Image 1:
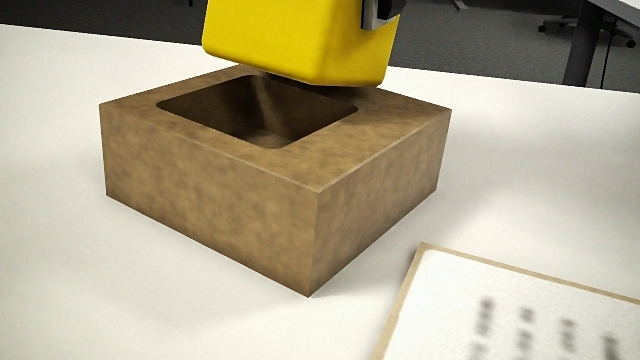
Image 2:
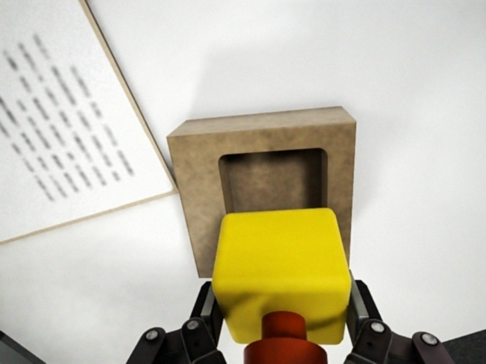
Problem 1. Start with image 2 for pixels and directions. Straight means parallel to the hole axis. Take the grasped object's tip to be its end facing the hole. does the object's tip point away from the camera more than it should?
no

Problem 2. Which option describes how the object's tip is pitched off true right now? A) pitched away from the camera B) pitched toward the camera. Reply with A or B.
B

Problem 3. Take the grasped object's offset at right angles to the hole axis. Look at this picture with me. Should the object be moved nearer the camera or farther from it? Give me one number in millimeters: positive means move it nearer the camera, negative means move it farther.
+28.2 mm

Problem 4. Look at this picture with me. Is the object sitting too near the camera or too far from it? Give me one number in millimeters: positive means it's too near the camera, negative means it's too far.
-28.2 mm

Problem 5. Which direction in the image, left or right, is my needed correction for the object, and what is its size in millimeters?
Left, 4.1 mm

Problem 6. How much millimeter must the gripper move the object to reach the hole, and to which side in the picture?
4.1 mm to the left

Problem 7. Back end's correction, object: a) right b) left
b
